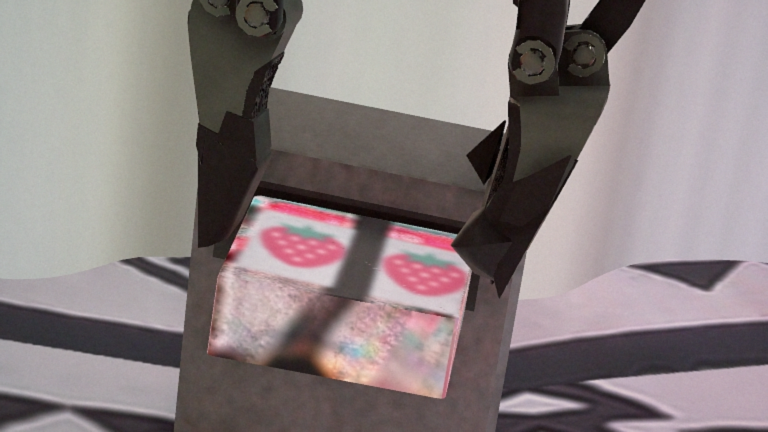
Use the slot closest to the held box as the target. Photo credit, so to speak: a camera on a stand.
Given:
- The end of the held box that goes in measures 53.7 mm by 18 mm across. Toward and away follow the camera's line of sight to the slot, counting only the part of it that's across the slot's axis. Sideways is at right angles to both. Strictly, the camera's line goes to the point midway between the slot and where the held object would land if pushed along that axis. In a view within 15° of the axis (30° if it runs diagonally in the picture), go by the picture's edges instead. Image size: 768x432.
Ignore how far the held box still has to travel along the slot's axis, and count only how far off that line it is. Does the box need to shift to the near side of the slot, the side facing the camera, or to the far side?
far
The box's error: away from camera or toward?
Toward the camera.
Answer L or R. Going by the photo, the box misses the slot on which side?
R
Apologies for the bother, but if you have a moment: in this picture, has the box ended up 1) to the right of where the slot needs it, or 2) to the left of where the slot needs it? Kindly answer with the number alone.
1
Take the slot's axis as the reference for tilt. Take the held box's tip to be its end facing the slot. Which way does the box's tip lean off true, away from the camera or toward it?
Away
